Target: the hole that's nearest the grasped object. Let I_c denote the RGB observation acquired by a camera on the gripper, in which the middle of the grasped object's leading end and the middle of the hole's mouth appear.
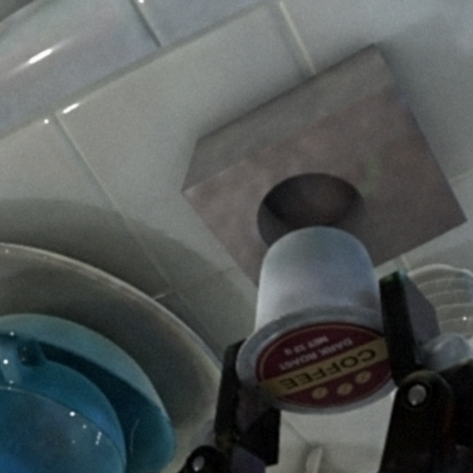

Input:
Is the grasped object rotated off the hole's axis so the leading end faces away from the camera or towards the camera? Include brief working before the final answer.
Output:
If it were straight, the grasped object would be seen about 40° from end-on
It's seen about 41° from end-on
Its back end leans 41 - 40 = 1° away from the camera, so its leading end points towards the camera
Answer: towards
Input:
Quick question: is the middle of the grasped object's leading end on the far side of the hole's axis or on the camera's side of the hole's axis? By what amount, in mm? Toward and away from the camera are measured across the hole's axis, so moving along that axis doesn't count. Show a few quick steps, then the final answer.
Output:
Leading end at x=316, y=266, hole at x=312, y=220
Gap along the axis ≈ 20.1 mm
Pushed straight in, it lands at x=312, y=233
Its miss has a component of 12.7 px away from the camera
Scale that way ≈ 2.15 px/mm
Offset = 12.7 / 2.15 = 5.9 mm
Answer: far side, 5.9 mm
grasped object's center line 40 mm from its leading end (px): x=325, y=354
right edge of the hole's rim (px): x=367, y=215
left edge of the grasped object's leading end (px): x=262, y=271
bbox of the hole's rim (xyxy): [257, 172, 367, 263]
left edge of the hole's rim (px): x=257, y=225
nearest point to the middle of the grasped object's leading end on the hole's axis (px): x=315, y=253
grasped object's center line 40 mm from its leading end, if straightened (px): x=323, y=351
